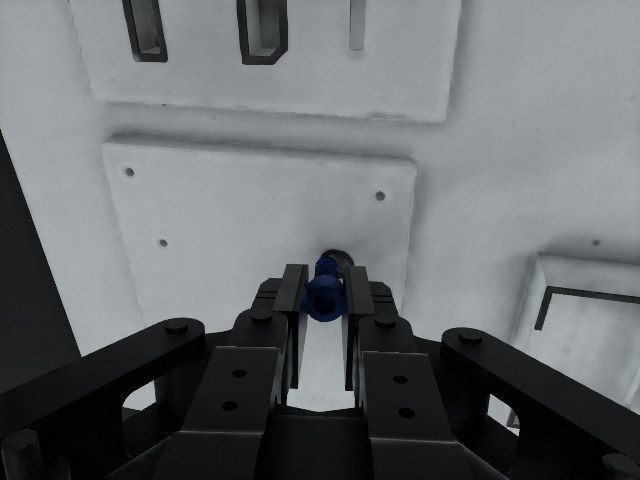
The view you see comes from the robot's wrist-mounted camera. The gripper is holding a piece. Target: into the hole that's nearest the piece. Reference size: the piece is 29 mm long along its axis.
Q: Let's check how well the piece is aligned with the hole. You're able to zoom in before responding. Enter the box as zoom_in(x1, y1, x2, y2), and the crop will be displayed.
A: zoom_in(250, 220, 360, 330)
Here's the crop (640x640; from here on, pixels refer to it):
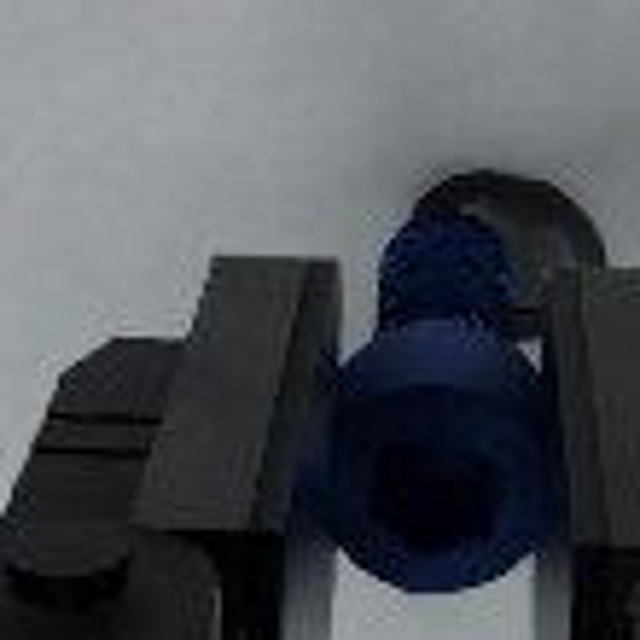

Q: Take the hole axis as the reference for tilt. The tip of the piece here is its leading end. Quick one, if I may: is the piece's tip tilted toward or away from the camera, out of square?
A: Away

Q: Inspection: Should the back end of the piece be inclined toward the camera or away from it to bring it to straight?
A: The back end should be inclined 13° away from the camera.

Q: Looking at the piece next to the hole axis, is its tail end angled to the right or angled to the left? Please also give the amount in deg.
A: 8 deg right

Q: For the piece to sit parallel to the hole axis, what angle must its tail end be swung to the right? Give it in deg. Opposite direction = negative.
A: -8

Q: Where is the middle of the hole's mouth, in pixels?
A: [506, 258]

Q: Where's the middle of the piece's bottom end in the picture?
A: [446, 267]

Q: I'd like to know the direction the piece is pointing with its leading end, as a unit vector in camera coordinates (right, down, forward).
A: [0.03, -0.37, 0.93]

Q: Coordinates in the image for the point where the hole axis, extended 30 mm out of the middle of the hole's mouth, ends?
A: [397, 570]

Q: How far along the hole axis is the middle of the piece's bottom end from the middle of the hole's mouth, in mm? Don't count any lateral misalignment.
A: 1.9 mm

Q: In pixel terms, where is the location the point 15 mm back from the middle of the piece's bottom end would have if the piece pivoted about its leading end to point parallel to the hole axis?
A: [390, 413]

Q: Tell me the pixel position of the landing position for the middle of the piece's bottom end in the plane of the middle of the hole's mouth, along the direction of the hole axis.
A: [452, 250]

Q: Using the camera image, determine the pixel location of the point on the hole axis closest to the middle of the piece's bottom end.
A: [500, 275]

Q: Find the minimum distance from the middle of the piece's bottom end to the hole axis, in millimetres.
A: 3.4
